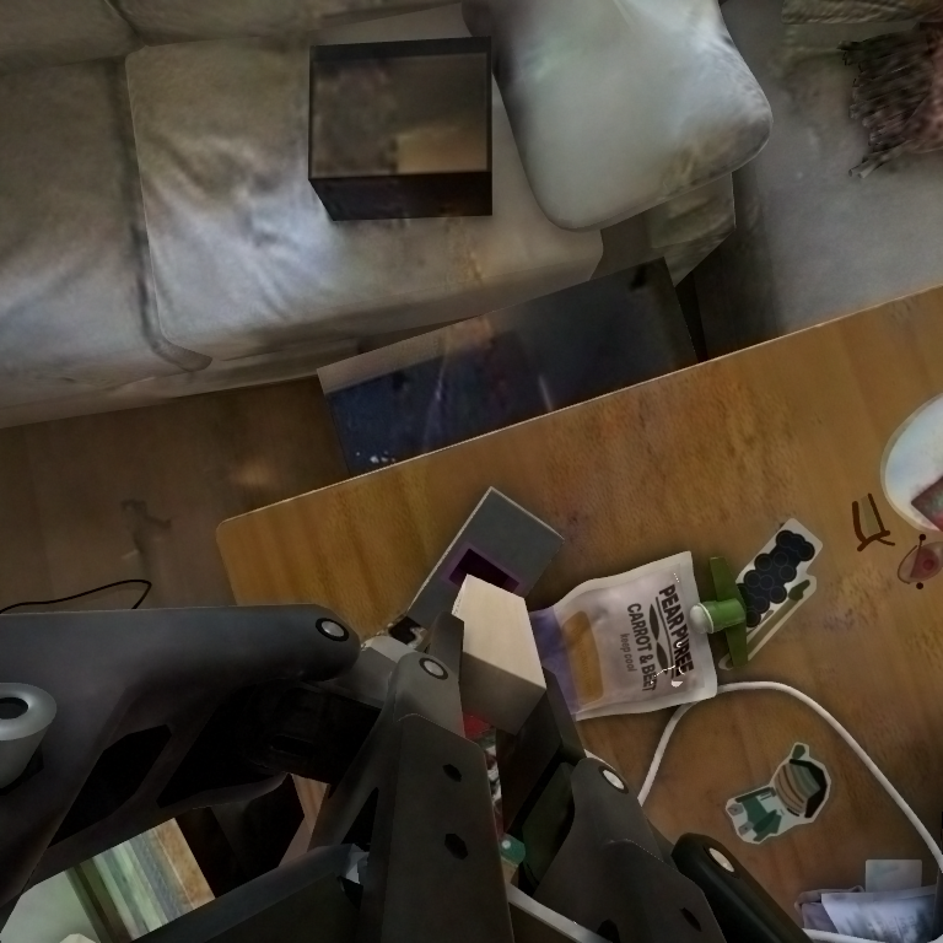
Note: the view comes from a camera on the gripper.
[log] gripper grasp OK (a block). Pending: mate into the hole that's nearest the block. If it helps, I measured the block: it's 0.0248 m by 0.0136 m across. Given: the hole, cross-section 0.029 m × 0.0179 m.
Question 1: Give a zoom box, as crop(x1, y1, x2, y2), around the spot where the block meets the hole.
crop(330, 510, 560, 740)
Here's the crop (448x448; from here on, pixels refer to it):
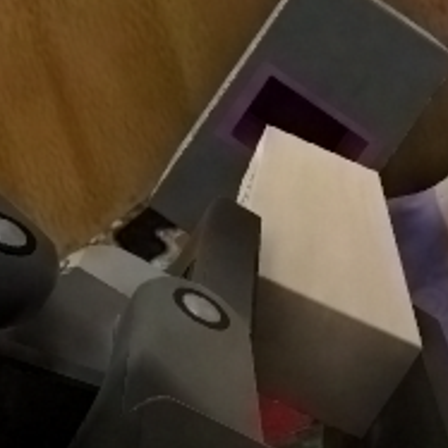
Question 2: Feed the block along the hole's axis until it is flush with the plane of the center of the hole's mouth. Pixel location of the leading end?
(309, 137)
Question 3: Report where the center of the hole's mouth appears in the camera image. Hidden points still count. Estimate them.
(299, 138)
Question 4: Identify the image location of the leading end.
(309, 178)
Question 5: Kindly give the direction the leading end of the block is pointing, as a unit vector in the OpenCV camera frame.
[0.04, -0.01, 1.00]
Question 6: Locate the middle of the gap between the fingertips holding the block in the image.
(293, 320)
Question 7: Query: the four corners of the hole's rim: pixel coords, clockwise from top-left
(270, 74), (369, 142), (327, 202), (229, 134)
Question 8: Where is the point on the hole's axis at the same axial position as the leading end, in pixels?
(297, 179)
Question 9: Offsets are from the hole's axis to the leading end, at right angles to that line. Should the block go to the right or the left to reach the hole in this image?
The left
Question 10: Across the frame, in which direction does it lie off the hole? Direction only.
right
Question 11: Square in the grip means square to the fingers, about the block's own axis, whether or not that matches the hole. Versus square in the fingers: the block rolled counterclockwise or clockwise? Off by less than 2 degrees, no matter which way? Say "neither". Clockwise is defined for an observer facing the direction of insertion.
counterclockwise
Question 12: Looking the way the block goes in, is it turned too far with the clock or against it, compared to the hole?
Against it
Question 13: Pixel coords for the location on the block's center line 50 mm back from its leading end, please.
(308, 275)
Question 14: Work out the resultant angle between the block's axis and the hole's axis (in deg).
0.6 degrees
